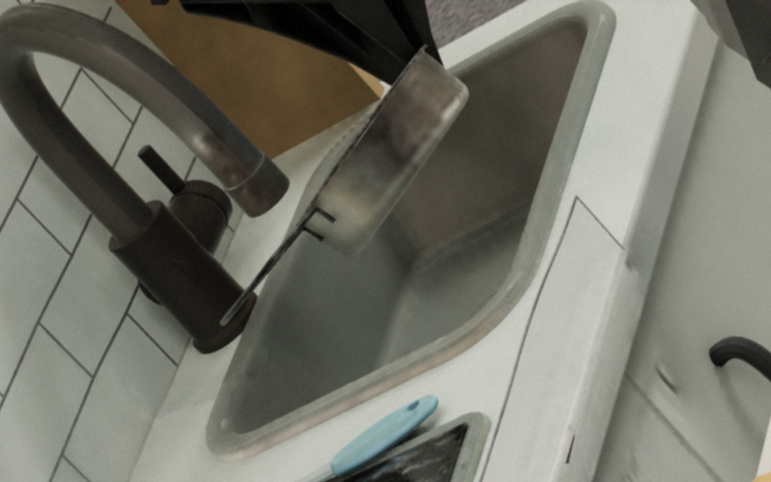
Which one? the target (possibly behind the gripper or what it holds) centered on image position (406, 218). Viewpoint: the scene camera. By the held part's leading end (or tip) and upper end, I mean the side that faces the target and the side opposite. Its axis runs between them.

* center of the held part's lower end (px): (414, 176)
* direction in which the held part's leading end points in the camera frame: [0.82, 0.58, -0.03]
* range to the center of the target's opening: 163.4 cm
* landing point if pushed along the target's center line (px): (441, 206)
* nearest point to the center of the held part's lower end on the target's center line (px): (380, 188)

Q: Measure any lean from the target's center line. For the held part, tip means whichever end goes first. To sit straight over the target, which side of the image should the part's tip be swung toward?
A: Left

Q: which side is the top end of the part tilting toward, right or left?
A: left

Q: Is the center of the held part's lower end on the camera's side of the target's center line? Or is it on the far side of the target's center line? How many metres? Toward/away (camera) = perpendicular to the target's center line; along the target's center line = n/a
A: 0.0169 m to the camera's side

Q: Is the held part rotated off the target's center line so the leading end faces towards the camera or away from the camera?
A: towards
